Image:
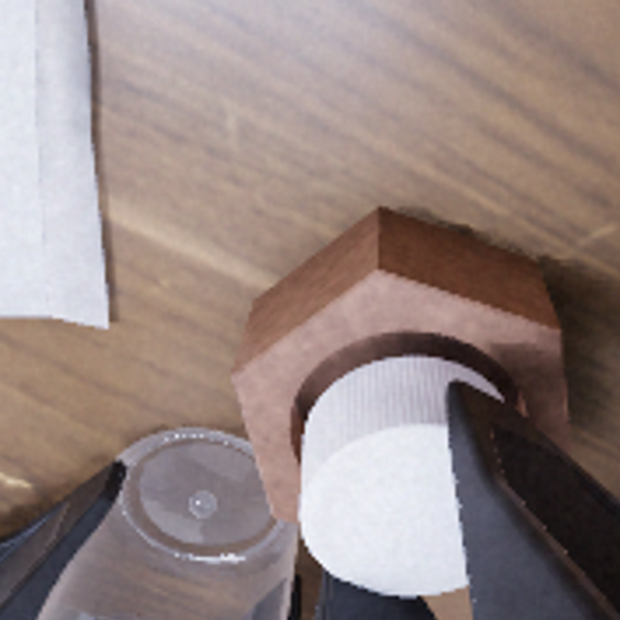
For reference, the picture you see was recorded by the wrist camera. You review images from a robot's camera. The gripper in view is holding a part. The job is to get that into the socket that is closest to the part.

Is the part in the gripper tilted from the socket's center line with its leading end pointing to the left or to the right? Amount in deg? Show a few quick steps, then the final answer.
Leading end at (408, 441)
10 mm back along its center line: (413, 482)
If it were straight, that would be at (410, 481)
The difference has a component of 3.2 px to the right
At about 6.04 px/mm, that's 3.2 / 6.04 = 0.5 mm
Its tail end leans asin(0.5 / 10) = 3° that way, so its leading end points to the left
So: 3° left

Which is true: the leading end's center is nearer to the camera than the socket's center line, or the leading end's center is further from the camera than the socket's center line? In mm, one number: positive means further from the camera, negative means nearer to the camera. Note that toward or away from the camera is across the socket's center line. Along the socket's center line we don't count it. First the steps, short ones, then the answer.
Leading end at (408, 441), socket at (408, 432)
Gap along the axis ≈ 2.6 mm
Pushed straight in, it lands at (408, 432)
Its miss has a component of 0.1 px nearer to the camera
Scale that way ≈ 4.45 px/mm
Offset = 0.1 / 4.45 = 0.0 mm
So: 0.0

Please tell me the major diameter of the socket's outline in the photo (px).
237

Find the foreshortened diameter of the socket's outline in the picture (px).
189

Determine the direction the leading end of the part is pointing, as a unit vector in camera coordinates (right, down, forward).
[-0.05, -0.47, 0.88]
